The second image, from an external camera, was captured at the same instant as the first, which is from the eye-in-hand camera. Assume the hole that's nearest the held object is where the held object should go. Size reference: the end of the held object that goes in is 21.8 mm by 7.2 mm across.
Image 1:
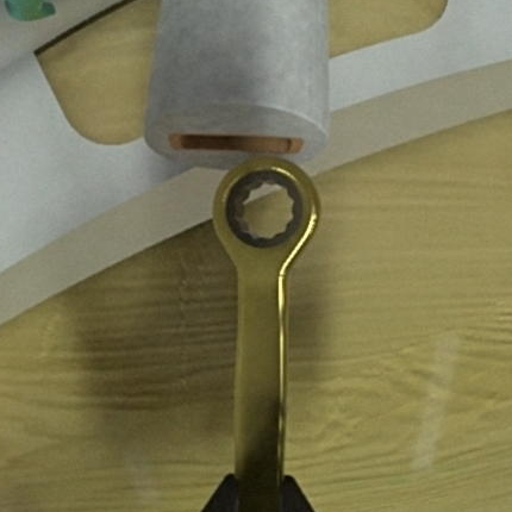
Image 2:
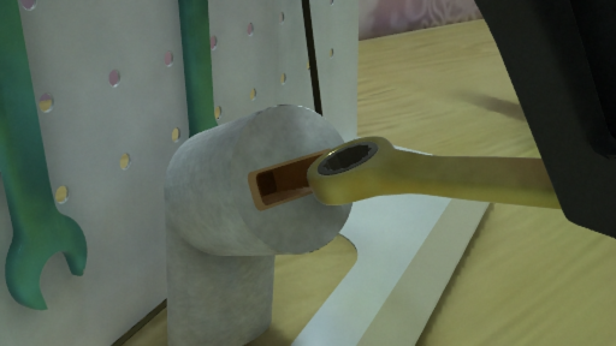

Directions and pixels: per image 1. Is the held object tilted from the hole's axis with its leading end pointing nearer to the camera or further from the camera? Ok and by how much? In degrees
9 degrees nearer
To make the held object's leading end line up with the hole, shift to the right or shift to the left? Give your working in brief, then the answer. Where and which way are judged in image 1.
Leading end at (269, 157), hole at (235, 143)
Gap along the axis ≈ 3.0 mm
Pushed straight in, it lands at (269, 143)
Its miss has a component of 33.9 px to the right
Scale that way ≈ 4.92 px/mm
Offset = 33.9 / 4.92 = 6.9 mm
So: left
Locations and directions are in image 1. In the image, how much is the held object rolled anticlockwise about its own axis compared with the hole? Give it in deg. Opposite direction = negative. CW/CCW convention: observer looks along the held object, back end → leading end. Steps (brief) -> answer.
Across its leading end, its midline runs from (242, 157) to (295, 157)
Matched to the hole, that would run from (241, 156) to (296, 159)
So it's rolled about 17° anticlockwise
So: 17
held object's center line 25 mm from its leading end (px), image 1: (264, 279)
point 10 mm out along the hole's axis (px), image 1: (233, 189)
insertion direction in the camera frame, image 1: [0.03, -1.00, -0.04]
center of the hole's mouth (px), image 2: (296, 178)
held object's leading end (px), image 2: (324, 168)
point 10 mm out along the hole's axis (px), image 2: (319, 174)
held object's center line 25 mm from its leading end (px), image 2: (394, 172)
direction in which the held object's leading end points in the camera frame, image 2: [-0.60, -0.05, 0.80]
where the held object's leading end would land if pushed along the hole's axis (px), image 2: (317, 169)
